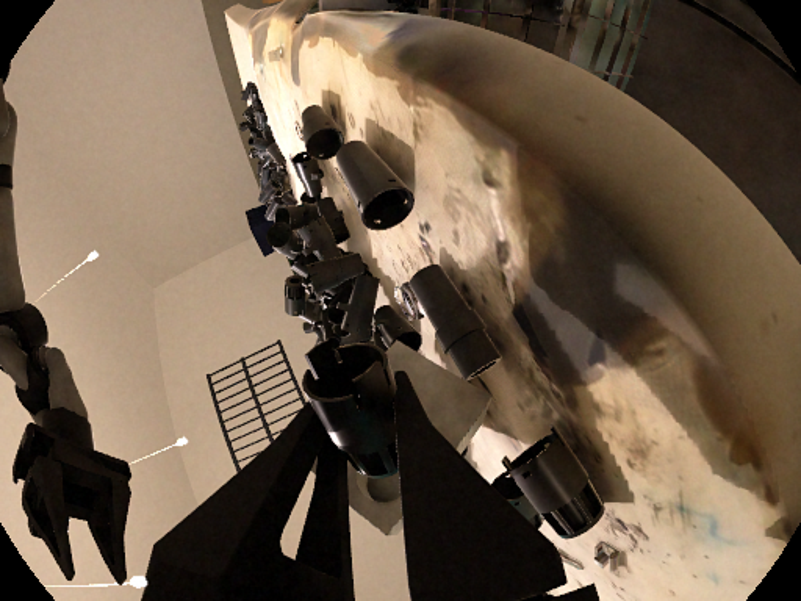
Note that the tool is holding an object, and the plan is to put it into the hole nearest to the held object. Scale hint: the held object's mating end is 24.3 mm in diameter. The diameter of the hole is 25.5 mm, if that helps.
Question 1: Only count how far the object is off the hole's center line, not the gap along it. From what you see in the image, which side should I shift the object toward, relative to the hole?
The left
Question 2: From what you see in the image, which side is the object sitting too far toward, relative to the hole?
The right
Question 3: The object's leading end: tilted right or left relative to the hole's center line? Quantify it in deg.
Right, 8°
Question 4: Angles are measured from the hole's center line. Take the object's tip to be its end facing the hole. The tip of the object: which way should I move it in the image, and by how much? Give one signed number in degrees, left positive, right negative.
8°
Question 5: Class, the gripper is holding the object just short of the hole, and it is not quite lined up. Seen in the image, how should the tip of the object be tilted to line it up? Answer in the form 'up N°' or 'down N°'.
up 21°
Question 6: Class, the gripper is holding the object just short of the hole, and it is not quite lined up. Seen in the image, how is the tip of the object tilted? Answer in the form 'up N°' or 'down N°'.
down 21°
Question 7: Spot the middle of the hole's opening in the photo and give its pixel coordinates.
[383, 476]
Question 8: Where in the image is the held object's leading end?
[381, 453]
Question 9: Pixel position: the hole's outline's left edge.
[356, 476]
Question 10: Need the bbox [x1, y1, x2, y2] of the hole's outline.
[356, 451, 410, 502]
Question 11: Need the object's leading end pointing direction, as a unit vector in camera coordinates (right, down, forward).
[0.23, 0.87, 0.43]
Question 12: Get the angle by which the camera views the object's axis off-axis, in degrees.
39°
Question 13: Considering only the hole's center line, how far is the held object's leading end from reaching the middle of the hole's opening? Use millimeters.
Hard to tell from nearly end-on: roughly 35 to 52 mm. A look from the side would settle it.
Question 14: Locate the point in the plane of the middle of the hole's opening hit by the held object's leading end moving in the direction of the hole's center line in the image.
[395, 474]
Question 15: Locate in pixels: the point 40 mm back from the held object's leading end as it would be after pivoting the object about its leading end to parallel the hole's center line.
[355, 411]
